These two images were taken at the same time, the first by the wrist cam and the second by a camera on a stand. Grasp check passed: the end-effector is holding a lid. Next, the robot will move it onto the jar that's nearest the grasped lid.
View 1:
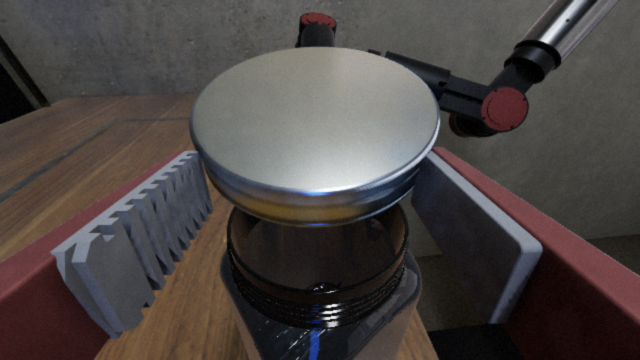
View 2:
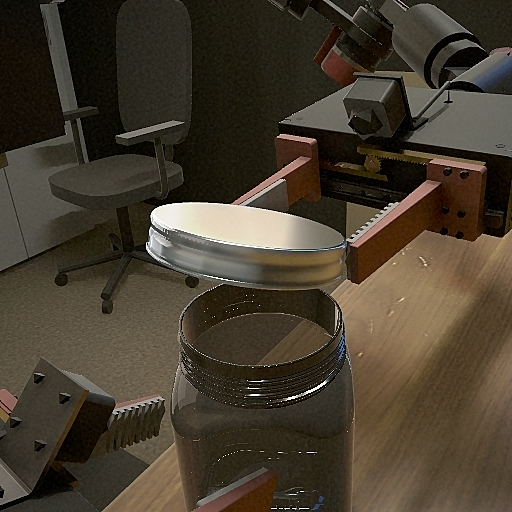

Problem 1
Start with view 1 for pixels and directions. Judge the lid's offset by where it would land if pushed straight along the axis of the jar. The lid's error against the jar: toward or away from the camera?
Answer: Away

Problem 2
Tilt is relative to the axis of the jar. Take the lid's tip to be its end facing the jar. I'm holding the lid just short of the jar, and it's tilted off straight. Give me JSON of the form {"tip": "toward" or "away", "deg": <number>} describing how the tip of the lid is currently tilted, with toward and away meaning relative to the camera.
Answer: {"tip": "away", "deg": 17}

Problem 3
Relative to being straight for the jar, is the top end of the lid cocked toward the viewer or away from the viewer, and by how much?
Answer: Toward the viewer, 17°

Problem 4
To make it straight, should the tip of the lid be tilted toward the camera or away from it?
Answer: The tip should be tilted 17° toward the camera.
